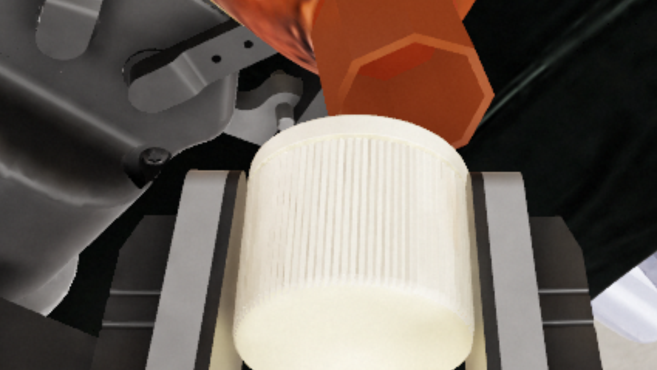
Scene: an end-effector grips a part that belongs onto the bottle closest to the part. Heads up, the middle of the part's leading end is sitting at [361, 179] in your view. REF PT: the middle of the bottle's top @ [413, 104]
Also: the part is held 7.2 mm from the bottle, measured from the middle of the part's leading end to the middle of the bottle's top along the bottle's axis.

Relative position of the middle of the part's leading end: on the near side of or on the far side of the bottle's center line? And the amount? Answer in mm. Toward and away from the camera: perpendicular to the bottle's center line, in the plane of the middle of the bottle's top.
far side, 4.2 mm
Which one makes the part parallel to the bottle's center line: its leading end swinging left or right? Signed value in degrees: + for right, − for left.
-14
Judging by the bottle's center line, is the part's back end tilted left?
yes
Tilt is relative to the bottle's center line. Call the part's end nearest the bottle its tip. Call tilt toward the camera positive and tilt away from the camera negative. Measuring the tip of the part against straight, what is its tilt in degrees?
+9°
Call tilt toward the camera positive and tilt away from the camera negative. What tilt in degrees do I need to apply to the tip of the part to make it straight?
-9°
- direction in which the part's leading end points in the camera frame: [-0.03, -0.72, 0.70]
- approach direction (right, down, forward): [-0.24, -0.54, 0.80]
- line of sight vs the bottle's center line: 39 degrees
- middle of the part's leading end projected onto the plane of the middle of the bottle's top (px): [353, 147]
